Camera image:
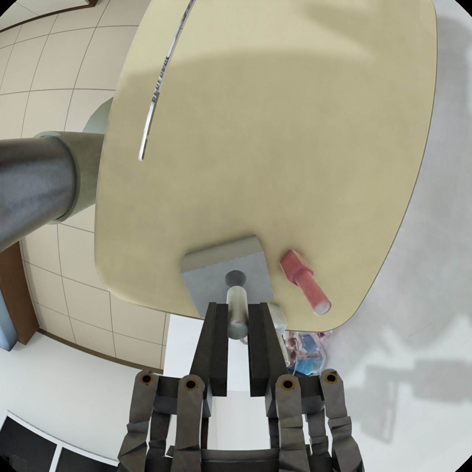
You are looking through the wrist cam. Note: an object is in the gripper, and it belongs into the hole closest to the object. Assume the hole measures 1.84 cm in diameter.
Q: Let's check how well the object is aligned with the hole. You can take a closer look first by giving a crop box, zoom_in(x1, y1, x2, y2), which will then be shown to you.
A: zoom_in(160, 250, 270, 360)
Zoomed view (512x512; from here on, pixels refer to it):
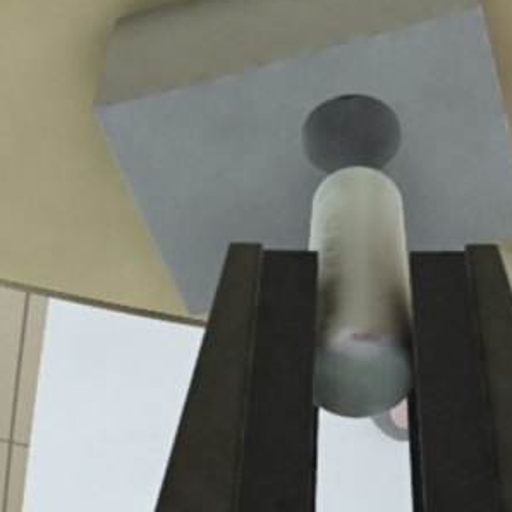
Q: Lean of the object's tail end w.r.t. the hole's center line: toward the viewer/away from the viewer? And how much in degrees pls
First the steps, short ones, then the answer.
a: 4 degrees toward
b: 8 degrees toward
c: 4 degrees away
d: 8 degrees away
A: If it were straight, the object would be seen about 37° from end-on
It's seen about 29° from end-on
Its tail end leans 37 - 29 = 8° toward the viewer, so its leading end points away from the viewer
Answer: b
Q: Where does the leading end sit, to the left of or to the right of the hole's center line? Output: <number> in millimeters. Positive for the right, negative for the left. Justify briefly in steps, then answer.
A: Leading end at [357, 202], hole at [351, 136]
Gap along the axis ≈ 19.4 mm
Pushed straight in, it lands at [348, 140]
Its miss has a component of 3.5 px to the left
Scale that way ≈ 5.46 px/mm
Offset = 3.5 / 5.46 = 0.6 mm
Answer: -0.6
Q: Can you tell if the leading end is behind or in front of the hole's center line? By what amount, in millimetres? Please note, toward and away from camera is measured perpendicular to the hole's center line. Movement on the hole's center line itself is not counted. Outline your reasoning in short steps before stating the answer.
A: Leading end at [357, 202], hole at [351, 136]
Gap along the axis ≈ 19.4 mm
Pushed straight in, it lands at [348, 140]
Its miss has a component of 2.9 px away from the viewer
Scale that way ≈ 4.54 px/mm
Offset = 2.9 / 4.54 = 0.6 mm
Answer: 0.6 mm behind
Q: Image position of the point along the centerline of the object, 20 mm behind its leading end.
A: [360, 265]
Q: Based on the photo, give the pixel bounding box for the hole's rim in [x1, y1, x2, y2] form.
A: [301, 94, 401, 177]
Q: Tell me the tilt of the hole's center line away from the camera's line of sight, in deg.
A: 33
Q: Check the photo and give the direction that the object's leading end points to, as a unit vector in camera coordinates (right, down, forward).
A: [-0.02, -0.24, 0.97]
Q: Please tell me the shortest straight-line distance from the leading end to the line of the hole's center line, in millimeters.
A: 0.9
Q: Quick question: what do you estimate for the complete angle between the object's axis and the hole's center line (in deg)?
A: 9
